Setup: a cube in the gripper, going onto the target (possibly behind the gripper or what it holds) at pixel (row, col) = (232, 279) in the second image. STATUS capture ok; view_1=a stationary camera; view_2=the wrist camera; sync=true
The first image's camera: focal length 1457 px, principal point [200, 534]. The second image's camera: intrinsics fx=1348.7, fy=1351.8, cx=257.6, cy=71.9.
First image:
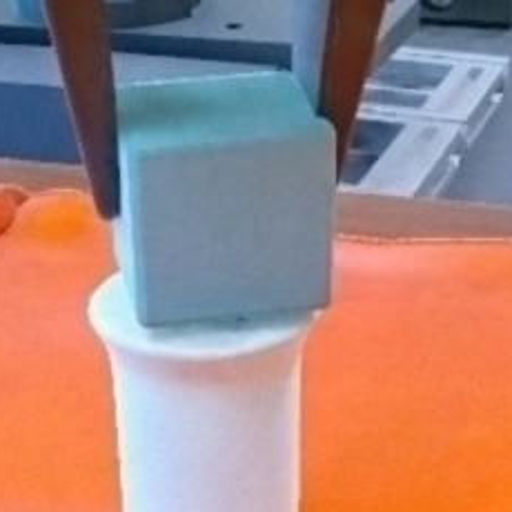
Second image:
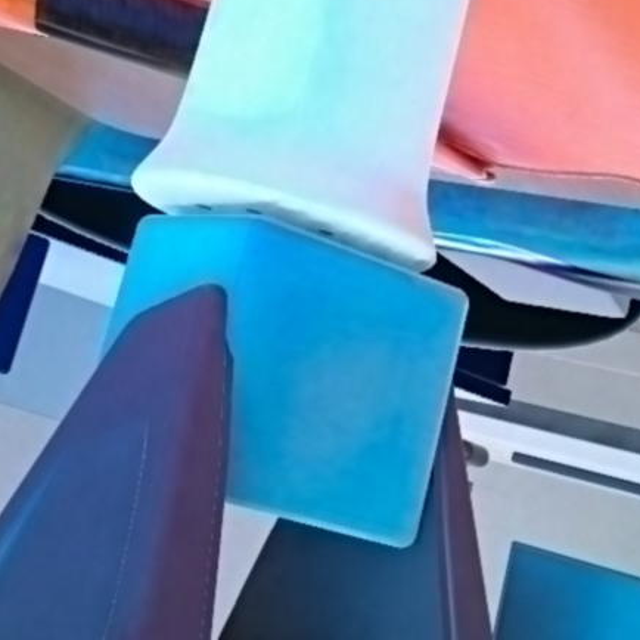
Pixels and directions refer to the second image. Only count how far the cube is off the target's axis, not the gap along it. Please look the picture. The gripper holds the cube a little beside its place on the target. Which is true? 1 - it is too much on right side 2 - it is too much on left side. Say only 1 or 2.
1
